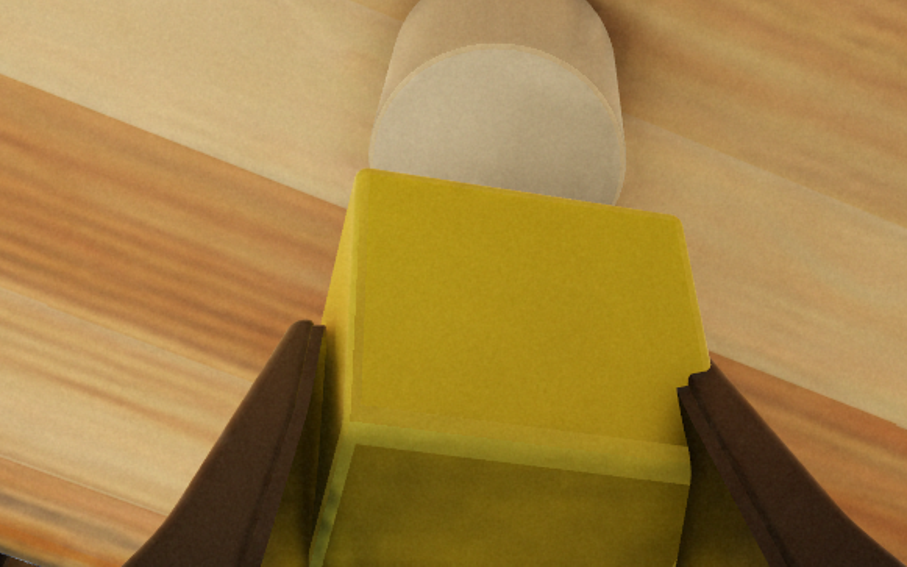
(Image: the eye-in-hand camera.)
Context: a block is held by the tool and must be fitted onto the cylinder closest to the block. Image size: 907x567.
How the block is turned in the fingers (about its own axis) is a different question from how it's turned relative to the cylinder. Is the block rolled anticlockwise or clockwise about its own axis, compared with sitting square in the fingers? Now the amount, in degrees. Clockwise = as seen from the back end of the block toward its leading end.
Clockwise, 11 degrees
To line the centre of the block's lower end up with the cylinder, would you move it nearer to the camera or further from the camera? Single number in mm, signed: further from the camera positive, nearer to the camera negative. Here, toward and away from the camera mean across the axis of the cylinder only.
0.0
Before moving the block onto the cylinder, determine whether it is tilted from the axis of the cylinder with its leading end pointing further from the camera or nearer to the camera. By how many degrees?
Nearer, 15 degrees
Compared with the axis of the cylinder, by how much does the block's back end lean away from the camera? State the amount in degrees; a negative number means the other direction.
15
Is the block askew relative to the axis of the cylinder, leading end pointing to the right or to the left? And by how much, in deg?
Left, 5 degrees
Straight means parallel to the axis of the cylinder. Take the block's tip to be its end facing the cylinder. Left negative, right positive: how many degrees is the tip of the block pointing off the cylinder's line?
-5°
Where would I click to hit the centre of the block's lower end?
(484, 300)
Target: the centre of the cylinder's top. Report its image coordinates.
(496, 166)
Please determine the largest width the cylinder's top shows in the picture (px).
259 px
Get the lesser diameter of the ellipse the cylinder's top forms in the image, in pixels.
232 px
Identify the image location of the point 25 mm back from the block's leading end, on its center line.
(496, 522)
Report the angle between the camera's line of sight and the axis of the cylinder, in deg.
25 degrees
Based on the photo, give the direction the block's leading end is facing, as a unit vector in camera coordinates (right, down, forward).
[-0.02, -0.66, 0.75]
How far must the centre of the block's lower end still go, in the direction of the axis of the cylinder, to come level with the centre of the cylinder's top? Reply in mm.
29.9 mm
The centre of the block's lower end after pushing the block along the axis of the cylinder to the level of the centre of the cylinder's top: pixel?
(494, 166)
